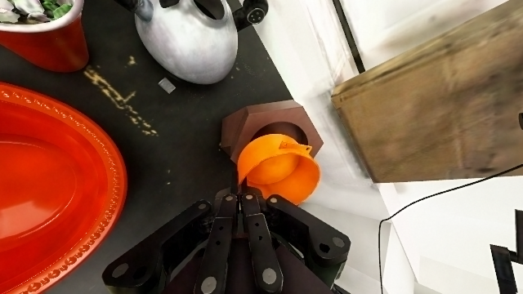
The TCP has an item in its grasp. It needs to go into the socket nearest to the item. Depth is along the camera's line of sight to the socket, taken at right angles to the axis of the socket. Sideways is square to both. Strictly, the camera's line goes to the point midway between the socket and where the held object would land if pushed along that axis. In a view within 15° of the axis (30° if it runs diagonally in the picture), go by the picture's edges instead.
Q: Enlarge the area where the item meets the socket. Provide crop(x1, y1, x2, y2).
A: crop(200, 90, 340, 230)
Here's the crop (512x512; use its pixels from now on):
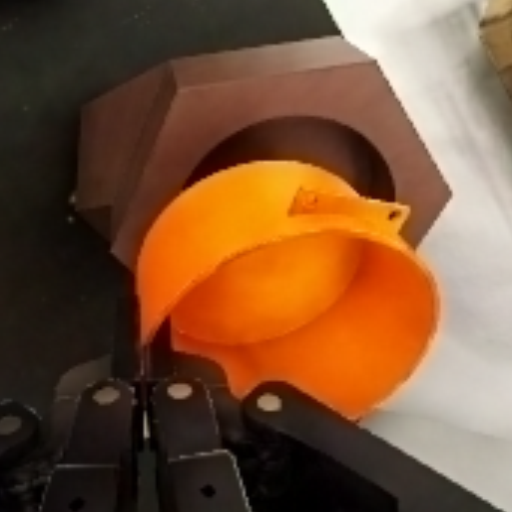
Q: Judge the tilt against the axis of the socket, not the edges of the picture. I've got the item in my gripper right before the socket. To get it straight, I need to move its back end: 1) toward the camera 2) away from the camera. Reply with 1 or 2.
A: 1
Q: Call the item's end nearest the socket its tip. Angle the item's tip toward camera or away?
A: away
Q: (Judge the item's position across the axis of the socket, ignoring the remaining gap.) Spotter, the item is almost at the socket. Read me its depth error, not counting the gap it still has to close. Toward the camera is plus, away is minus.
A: +9 mm
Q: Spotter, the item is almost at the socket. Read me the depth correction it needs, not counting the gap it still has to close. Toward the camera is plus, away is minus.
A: -9 mm
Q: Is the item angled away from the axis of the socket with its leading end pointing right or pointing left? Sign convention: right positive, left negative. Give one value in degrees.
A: -1.3
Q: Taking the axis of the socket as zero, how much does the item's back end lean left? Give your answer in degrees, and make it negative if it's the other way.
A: -1.3
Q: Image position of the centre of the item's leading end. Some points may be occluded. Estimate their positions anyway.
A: (255, 259)
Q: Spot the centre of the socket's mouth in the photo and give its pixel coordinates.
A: (286, 223)
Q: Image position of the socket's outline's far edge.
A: (318, 302)
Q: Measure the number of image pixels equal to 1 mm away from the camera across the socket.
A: 2.2
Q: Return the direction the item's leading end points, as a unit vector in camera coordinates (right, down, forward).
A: [-0.21, -0.55, 0.81]
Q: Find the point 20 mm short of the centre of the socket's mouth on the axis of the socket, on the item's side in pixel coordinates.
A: (300, 251)
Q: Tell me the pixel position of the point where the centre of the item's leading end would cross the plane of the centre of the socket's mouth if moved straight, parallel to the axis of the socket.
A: (240, 220)
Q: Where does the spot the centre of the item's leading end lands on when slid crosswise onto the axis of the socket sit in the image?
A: (306, 262)
